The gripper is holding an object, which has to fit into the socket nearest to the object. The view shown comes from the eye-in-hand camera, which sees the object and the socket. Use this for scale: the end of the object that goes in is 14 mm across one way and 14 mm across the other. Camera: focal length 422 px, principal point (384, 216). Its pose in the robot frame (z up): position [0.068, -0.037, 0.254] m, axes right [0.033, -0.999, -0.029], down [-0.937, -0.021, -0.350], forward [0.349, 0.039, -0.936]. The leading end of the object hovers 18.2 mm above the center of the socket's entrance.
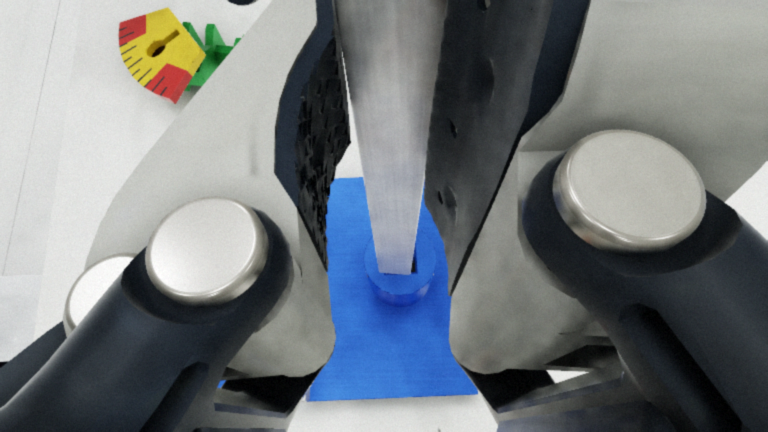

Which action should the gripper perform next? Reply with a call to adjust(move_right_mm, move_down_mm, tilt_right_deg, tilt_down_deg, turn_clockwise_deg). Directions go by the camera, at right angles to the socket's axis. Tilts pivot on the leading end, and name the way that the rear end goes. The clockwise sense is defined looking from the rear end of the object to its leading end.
adjust(2.1, -5.0, 0, 0, -7)

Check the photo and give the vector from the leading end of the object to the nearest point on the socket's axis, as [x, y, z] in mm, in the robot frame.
[5.1, -1.9, 0.0]

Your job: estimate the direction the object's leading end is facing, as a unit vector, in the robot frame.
[0.00, 0.00, -1.00]

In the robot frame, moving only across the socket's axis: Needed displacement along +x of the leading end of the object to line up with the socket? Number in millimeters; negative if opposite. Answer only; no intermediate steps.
+5
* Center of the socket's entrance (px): (400, 258)
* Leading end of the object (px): (395, 258)
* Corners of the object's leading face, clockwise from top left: (381, 242), (412, 244), (410, 275), (378, 272)
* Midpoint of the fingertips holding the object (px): (390, 10)
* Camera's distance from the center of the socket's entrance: 20.8 cm
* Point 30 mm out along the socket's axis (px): (400, 240)
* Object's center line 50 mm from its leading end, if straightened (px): (395, 220)
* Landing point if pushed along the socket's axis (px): (395, 268)
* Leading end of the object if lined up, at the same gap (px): (400, 247)
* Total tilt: 0°
